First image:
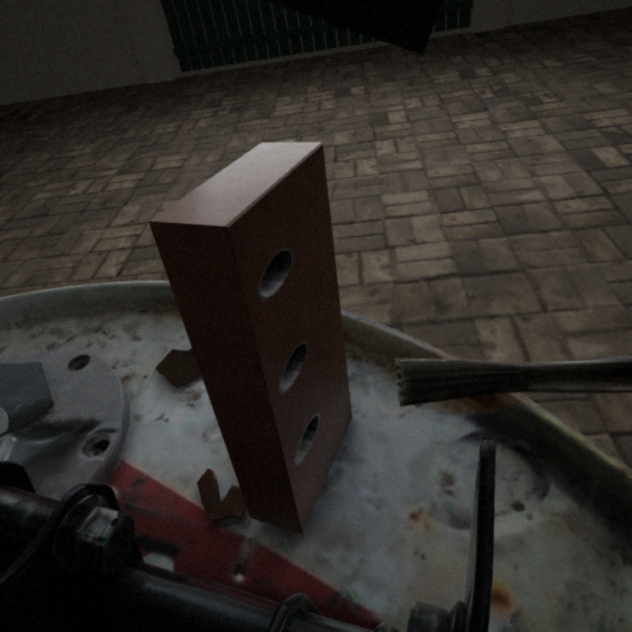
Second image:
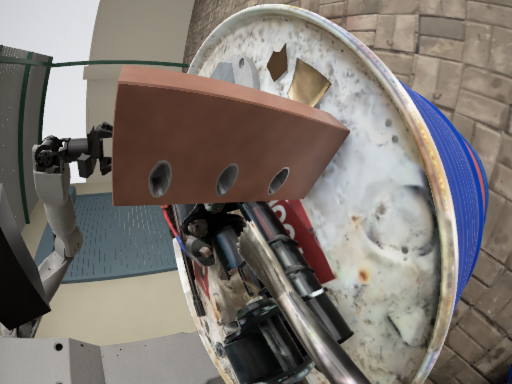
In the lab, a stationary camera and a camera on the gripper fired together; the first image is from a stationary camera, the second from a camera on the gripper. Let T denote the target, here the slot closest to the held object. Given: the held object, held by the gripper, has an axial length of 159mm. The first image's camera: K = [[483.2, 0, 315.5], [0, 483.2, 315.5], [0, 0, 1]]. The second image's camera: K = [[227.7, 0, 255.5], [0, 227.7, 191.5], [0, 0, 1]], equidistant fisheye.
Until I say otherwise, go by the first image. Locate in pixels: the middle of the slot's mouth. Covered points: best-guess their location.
(294,365)
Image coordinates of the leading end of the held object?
(394,381)
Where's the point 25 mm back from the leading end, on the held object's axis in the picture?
(495,380)
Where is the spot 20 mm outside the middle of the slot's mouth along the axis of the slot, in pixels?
(359,377)
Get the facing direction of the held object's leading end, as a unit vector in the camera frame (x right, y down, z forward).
[-0.98, 0.03, 0.21]
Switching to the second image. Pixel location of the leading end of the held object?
(244,235)
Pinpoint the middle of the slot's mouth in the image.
(226,180)
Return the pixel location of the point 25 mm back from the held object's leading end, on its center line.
(276,284)
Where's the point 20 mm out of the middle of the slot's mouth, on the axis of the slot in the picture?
(242,213)
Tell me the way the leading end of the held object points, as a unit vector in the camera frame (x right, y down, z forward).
[-0.45, -0.53, 0.71]
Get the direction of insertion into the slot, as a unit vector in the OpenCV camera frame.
[-0.41, -0.71, 0.58]
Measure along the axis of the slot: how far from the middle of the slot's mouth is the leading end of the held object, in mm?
30 mm
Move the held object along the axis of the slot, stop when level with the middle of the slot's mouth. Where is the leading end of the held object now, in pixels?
(220,183)
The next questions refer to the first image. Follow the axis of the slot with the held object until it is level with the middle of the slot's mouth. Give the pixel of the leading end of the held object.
(290,362)
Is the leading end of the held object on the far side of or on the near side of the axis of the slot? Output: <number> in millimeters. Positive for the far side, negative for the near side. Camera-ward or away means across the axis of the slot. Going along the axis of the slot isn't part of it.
-3
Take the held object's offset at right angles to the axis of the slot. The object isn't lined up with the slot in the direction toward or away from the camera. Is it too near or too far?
Too near
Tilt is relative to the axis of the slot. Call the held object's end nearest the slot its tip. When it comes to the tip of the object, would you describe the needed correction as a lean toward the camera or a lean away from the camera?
Away
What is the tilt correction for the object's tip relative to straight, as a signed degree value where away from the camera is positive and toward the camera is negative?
+8°
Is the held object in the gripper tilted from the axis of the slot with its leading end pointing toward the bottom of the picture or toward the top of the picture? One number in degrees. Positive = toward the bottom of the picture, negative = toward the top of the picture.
10
